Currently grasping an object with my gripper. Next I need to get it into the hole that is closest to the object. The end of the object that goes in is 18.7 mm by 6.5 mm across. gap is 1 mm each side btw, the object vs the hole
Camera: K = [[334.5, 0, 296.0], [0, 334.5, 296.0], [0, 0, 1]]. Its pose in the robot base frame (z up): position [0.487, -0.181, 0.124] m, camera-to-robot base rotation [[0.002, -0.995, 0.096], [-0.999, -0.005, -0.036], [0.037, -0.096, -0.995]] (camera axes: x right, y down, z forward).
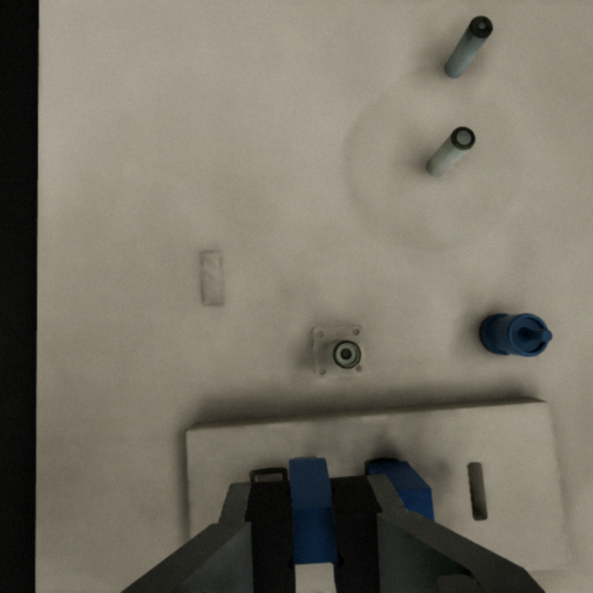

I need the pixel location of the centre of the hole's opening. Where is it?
(270, 509)
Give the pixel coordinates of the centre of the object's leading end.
(307, 493)
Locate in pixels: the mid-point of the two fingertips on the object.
(309, 504)
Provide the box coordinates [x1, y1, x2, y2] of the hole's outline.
[254, 472, 286, 546]
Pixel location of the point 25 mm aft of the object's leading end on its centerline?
(313, 531)
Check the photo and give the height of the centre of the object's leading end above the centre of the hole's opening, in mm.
9.8 mm
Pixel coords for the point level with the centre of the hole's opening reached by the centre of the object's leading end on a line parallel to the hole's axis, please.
(305, 477)
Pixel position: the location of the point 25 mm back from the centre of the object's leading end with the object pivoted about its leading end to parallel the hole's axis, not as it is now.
(315, 552)
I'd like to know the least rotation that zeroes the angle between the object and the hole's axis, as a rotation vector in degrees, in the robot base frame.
[1, -9, 0]
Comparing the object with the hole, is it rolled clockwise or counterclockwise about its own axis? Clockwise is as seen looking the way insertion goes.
Clockwise
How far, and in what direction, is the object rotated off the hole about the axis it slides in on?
1.5 degrees clockwise
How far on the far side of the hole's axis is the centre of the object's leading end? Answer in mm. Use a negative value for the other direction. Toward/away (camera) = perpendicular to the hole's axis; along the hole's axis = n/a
-8.7
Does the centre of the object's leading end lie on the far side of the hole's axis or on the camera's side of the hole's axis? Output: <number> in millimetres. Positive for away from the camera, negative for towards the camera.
-8.7
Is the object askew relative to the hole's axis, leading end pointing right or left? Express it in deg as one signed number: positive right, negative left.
0.6
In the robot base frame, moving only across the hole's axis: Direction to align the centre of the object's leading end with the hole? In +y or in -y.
+y
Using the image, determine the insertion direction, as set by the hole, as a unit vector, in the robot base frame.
[0.00, 0.00, -1.00]
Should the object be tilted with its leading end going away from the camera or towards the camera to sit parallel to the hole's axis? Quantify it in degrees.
Towards, 8.9°
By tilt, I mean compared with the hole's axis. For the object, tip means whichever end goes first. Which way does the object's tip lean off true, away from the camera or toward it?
Away
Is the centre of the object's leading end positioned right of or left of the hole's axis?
Right
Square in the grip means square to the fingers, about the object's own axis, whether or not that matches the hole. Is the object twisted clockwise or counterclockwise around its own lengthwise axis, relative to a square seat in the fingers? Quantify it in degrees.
Clockwise, 0.2°
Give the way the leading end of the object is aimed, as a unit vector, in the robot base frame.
[-0.15, -0.01, -0.99]
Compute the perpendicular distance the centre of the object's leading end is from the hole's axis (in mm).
13.9 mm
